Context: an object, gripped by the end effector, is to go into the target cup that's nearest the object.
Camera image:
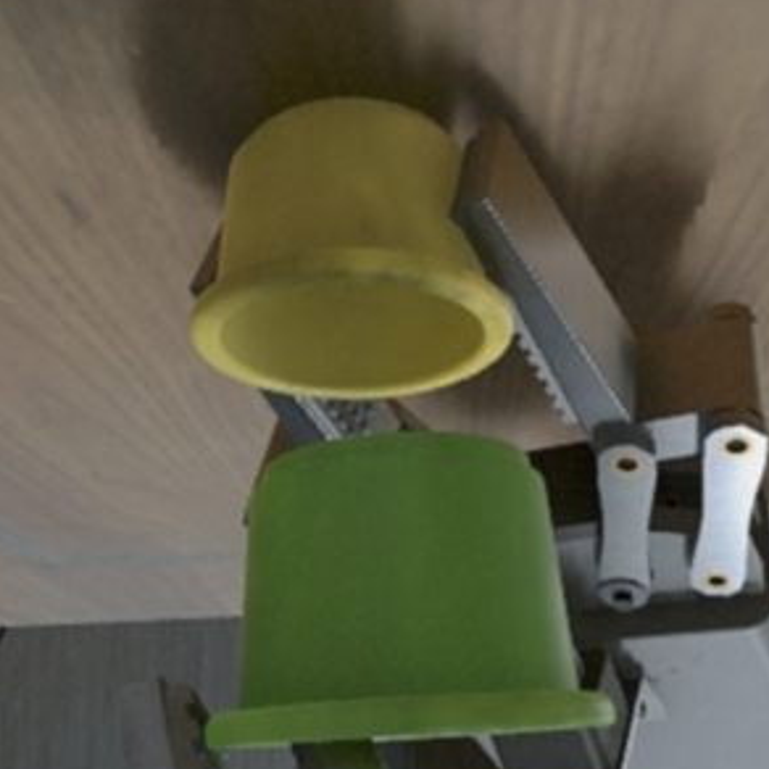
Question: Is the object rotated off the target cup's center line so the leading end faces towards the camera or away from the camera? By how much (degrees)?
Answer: towards, 1°
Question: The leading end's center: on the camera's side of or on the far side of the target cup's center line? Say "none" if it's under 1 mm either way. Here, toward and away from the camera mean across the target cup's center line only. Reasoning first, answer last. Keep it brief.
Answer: Leading end at (395, 470), target cup at (352, 343)
Gap along the axis ≈ 29.9 mm
Pushed straight in, it lands at (387, 275)
Its miss has a component of 66.8 px towards the camera
Scale that way ≈ 2.68 px/mm
Offset = 66.8 / 2.68 = 24.9 mm
Answer: camera's side
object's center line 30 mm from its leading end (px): (408, 701)
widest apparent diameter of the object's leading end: 268 px
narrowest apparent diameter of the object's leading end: 70 px
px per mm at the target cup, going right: 5.9
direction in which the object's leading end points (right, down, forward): [-0.06, -0.93, 0.36]
